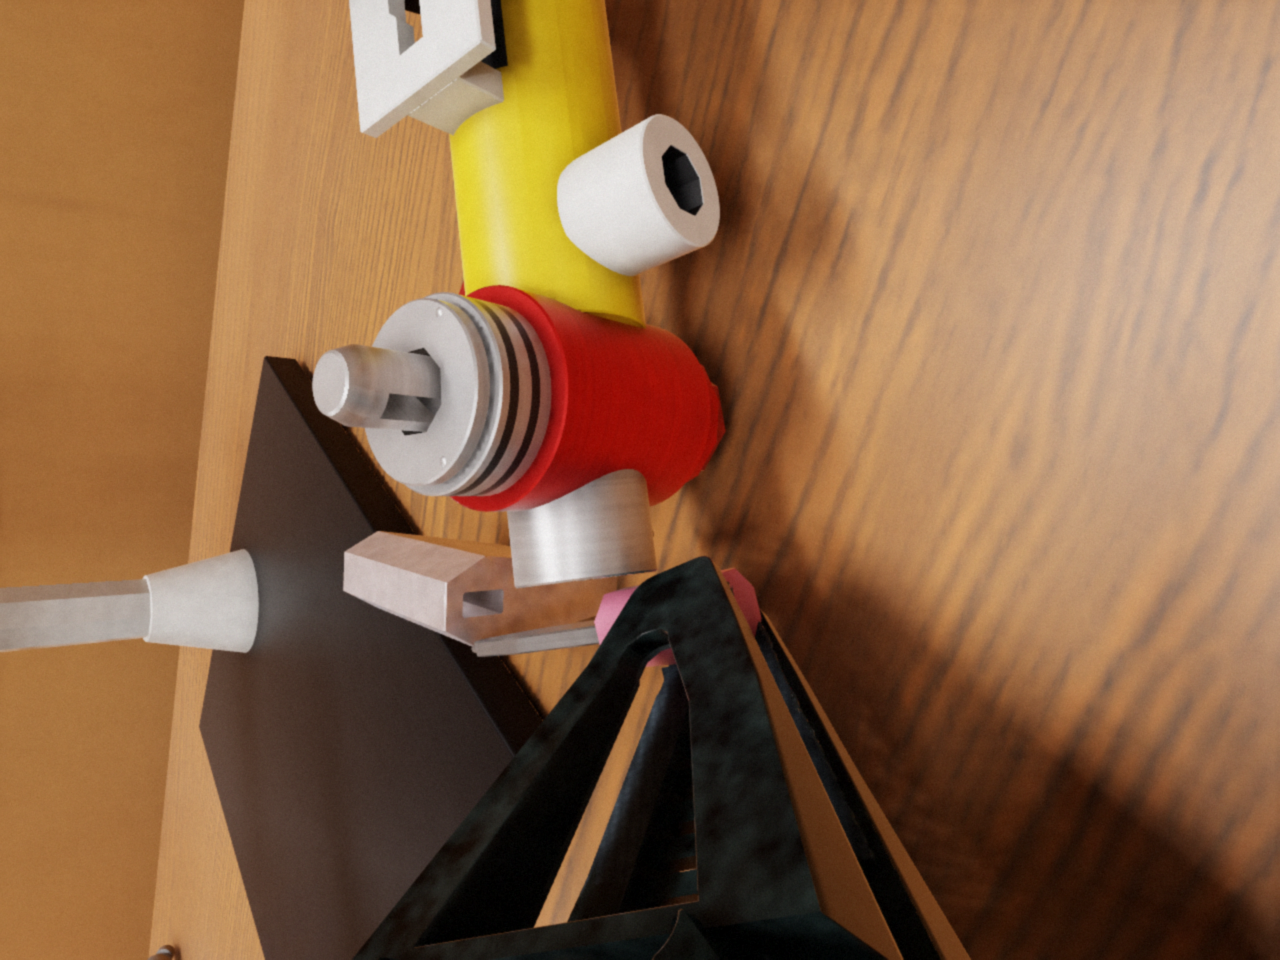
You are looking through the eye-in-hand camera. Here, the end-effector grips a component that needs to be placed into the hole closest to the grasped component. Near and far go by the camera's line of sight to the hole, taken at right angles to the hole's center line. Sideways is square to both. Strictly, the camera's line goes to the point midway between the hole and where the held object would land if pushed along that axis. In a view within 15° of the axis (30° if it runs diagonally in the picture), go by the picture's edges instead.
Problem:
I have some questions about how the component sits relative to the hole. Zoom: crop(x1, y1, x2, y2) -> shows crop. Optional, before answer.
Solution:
crop(360, 540, 560, 740)
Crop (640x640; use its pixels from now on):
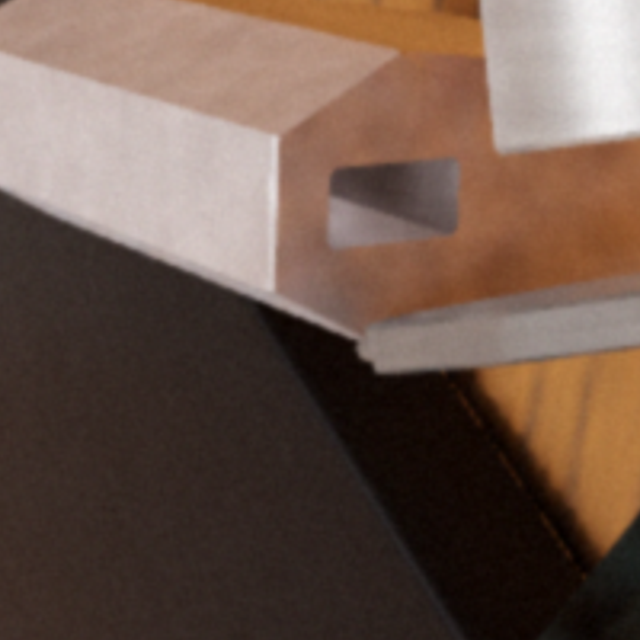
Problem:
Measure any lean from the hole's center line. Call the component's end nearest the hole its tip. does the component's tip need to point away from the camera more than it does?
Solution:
yes
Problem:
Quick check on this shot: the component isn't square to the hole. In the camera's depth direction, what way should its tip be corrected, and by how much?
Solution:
Away from the camera, 2°
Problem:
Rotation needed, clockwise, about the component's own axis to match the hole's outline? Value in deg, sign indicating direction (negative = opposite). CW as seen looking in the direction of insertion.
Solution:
8
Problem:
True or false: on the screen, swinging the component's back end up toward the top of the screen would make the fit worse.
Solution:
True
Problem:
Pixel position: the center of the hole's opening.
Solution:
x=395, y=202
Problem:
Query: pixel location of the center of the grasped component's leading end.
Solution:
x=362, y=348
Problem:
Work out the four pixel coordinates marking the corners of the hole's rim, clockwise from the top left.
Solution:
x=329, y=168, x=460, y=156, x=457, y=235, x=327, y=250
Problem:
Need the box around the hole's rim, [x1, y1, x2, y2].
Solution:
[327, 156, 460, 250]
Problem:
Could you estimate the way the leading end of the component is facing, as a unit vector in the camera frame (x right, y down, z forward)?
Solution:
[-0.75, 0.22, 0.63]
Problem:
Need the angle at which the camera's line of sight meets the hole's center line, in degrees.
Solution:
32
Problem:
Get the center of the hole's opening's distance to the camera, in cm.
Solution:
15.9 cm
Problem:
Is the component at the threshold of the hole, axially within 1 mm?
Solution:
Yes
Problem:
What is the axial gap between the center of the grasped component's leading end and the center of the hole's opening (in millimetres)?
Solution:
0
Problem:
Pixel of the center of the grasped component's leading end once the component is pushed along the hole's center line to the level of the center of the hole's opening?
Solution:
x=361, y=348
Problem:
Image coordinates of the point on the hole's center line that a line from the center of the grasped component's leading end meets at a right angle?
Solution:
x=396, y=203
